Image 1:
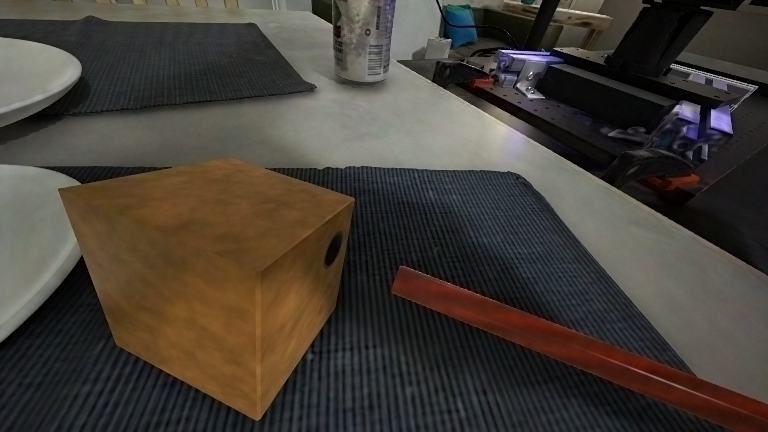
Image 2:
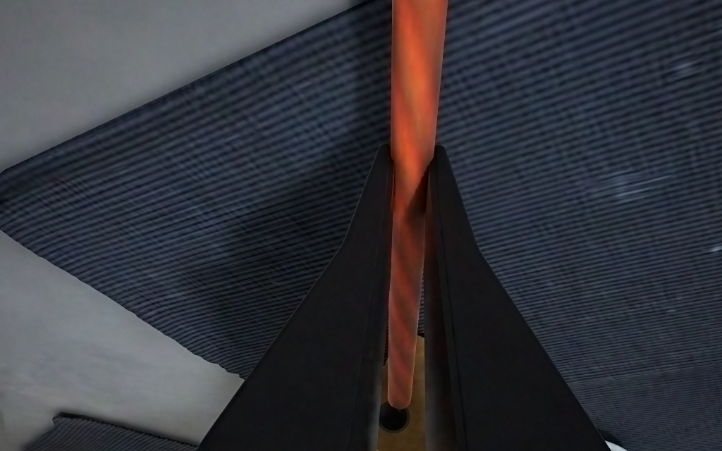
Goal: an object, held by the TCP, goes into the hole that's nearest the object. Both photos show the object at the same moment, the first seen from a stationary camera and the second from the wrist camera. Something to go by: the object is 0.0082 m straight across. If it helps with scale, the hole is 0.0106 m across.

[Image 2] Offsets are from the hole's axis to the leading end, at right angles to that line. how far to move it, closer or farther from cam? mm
farther, 0.9 mm

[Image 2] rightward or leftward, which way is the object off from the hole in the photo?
rightward

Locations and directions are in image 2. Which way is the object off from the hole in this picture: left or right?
right

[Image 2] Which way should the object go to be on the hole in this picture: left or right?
left
